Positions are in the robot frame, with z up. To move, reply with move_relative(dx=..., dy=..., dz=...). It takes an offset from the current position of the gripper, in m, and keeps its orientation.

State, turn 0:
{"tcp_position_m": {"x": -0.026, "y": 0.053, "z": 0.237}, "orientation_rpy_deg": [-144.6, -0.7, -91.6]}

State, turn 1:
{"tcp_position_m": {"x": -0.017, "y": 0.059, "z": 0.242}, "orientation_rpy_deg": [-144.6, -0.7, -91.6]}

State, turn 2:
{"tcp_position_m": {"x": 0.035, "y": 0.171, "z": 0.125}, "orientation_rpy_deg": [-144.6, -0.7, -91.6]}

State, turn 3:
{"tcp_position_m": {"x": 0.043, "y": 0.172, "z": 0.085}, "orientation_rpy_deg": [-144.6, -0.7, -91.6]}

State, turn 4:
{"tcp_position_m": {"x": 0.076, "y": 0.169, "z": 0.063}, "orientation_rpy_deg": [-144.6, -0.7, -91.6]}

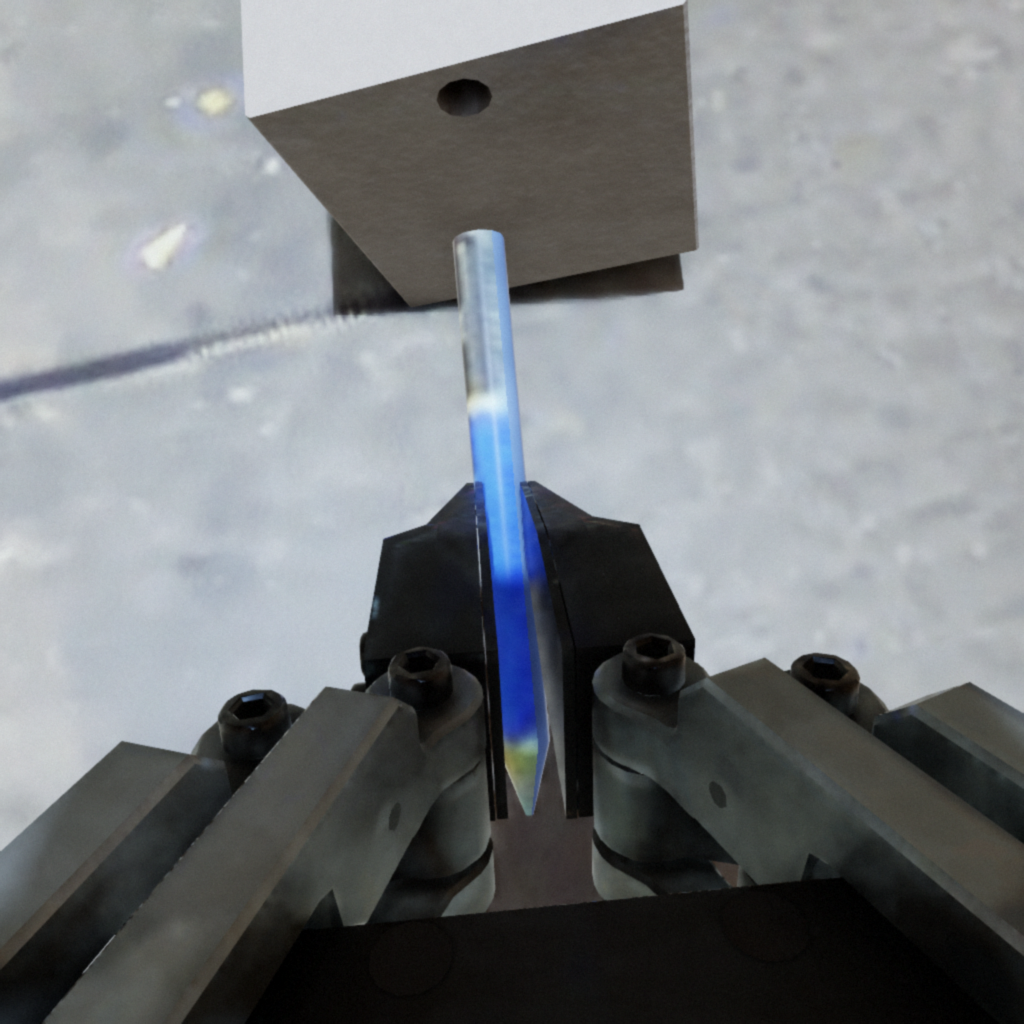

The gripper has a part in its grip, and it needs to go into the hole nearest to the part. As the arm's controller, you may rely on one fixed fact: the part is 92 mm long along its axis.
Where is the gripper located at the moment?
{"x": 0.076, "y": 0.169, "z": 0.063}
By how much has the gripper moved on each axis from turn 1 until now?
{"x": 0.093, "y": 0.110, "z": -0.179}
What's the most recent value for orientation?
[-144.6, -0.7, -91.6]
